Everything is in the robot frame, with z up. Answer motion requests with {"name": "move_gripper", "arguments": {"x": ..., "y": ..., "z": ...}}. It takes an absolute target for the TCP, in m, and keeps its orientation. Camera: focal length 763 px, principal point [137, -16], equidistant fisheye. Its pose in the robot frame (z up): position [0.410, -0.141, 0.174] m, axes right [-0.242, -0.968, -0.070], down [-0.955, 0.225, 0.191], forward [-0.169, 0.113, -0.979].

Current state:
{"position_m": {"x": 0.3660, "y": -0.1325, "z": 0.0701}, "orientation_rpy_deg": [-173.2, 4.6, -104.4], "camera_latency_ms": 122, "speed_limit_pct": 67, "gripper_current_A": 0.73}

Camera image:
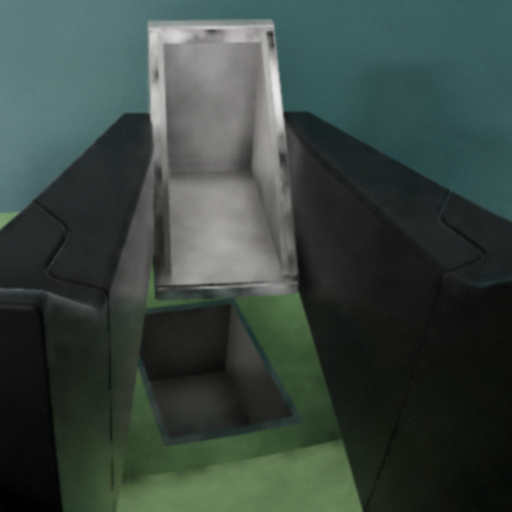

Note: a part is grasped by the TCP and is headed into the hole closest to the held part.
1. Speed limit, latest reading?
67%
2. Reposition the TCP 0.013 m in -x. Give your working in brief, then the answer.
Now at {"x": 0.3660, "y": -0.1325, "z": 0.0701}
Move by {"x": -0.0130, "y": 0.0000, "z": 0.0000}
x: 0.3660 - 0.0130 = 0.3530
y: -0.1325 + 0.0000 = -0.1325
z: 0.0701 + 0.0000 = 0.0701
Answer: {"name": "move_gripper", "arguments": {"x": 0.3530, "y": -0.1325, "z": 0.0701}}
